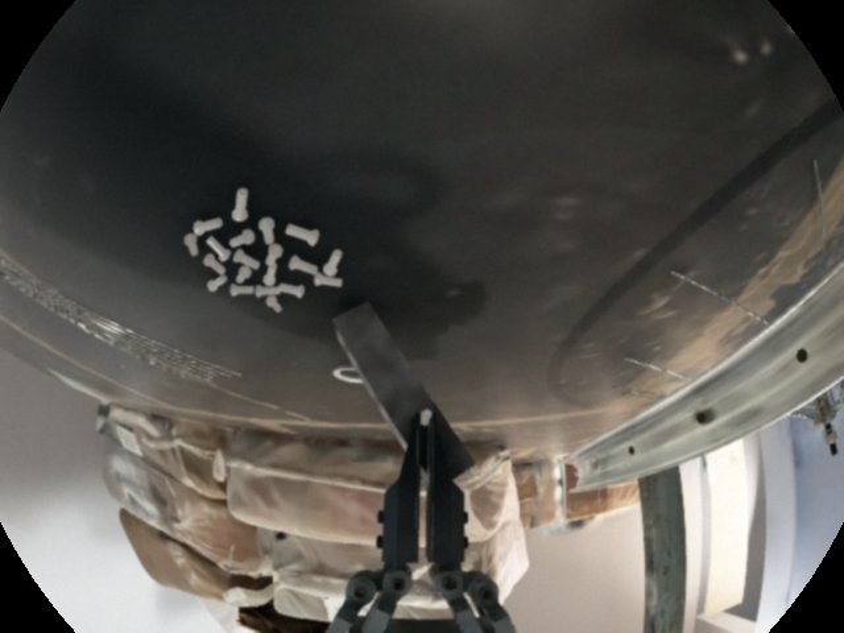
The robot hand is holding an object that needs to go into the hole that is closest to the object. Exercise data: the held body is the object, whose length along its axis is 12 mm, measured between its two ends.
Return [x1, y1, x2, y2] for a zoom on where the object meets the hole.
[360, 340, 500, 480]
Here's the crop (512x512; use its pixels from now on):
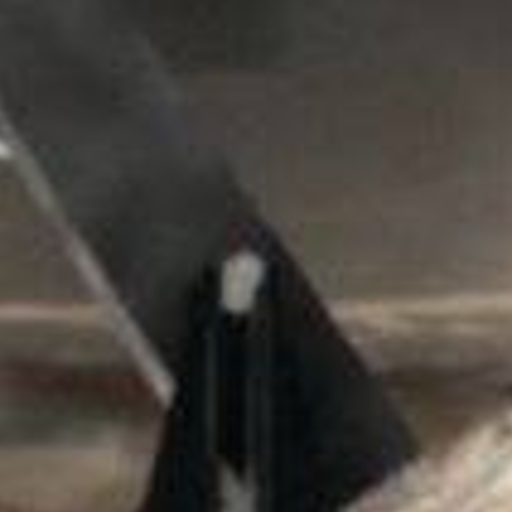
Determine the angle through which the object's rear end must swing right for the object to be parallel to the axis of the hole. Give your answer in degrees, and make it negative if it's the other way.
1
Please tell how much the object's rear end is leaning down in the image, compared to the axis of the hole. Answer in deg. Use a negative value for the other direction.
1
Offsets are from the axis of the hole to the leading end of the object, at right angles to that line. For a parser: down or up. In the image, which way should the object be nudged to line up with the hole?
down
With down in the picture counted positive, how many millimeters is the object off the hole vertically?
-1 mm
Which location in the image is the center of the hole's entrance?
(210, 302)
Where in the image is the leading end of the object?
(235, 288)
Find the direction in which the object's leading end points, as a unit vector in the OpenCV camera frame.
[-0.09, 0.46, 0.88]
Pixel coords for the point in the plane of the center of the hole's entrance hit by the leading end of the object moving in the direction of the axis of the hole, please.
(231, 293)
